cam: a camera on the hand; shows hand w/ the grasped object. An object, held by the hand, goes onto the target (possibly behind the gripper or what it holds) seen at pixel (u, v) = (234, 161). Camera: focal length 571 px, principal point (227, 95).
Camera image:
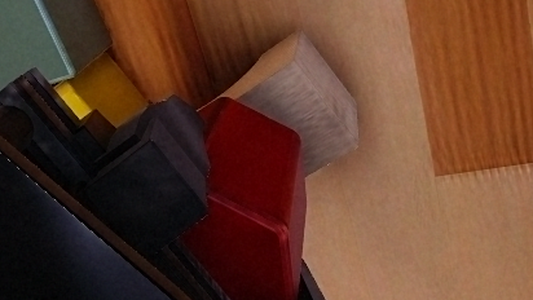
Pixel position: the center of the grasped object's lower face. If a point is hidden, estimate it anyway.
(231, 170)
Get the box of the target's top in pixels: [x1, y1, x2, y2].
[120, 59, 360, 246]
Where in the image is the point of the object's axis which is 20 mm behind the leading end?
(216, 213)
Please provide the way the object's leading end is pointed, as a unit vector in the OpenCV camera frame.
[0.18, -0.37, 0.91]
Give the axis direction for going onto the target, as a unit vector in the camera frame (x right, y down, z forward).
[0.18, -0.39, 0.91]
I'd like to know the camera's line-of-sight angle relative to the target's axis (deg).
31.1
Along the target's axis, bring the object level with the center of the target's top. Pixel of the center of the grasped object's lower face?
(236, 156)
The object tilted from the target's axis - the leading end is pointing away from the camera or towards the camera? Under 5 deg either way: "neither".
neither
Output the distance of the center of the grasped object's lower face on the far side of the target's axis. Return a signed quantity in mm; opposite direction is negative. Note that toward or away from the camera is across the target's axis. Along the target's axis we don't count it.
-1.9
